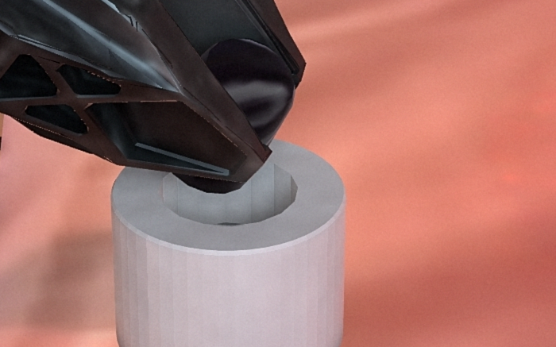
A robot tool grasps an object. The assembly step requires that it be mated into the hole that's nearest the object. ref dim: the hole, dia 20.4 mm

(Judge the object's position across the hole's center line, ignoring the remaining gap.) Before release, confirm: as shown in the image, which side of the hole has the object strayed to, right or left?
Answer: Left
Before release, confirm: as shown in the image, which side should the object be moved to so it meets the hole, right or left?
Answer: Right
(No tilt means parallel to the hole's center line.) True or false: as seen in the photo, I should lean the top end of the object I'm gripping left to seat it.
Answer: True
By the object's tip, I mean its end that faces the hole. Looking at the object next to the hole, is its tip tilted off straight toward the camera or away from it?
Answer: Its tip is tilted off away from the camera.
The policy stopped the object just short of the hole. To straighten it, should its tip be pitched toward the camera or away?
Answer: Its tip should be pitched toward the camera.
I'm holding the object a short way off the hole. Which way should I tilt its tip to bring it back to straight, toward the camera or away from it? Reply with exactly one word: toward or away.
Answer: toward
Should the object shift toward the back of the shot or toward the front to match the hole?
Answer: Toward the front
